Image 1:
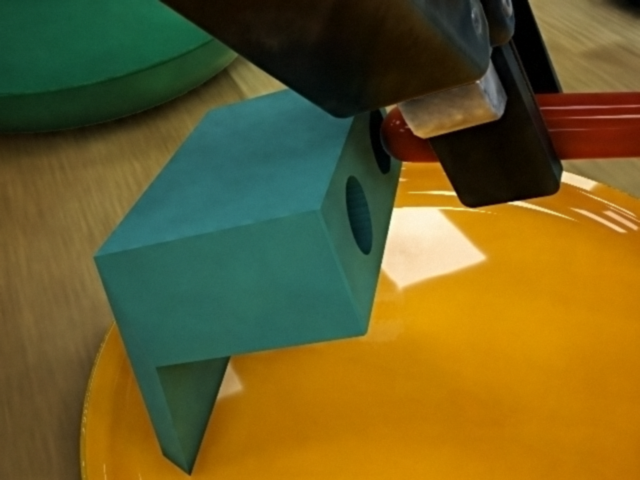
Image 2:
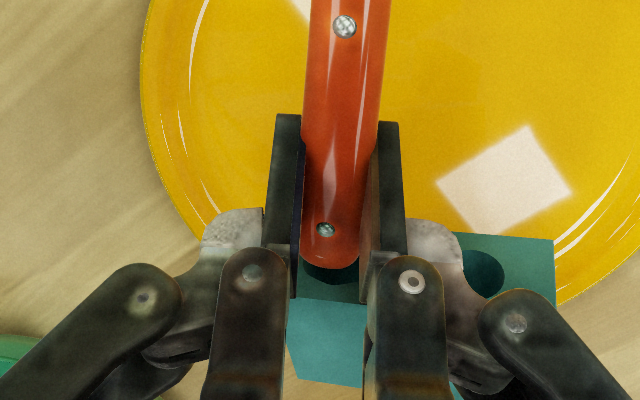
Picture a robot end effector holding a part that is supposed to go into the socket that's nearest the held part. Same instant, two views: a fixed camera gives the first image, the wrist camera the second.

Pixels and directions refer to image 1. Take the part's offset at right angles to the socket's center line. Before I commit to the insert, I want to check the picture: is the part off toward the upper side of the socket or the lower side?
It's off toward the upper side in the picture.
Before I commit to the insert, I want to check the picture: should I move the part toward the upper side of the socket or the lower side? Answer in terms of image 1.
Move it toward the lower side in the picture.
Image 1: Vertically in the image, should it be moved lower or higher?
Lower
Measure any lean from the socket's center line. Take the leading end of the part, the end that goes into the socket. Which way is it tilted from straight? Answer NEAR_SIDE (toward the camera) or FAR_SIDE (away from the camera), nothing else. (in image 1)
FAR_SIDE
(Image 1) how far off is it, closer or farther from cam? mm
farther, 2.4 mm
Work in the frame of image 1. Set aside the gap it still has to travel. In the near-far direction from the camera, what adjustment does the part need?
Move it nearer the camera.
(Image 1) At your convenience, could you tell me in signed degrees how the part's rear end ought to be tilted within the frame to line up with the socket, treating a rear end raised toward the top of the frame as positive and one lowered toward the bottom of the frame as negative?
+11°
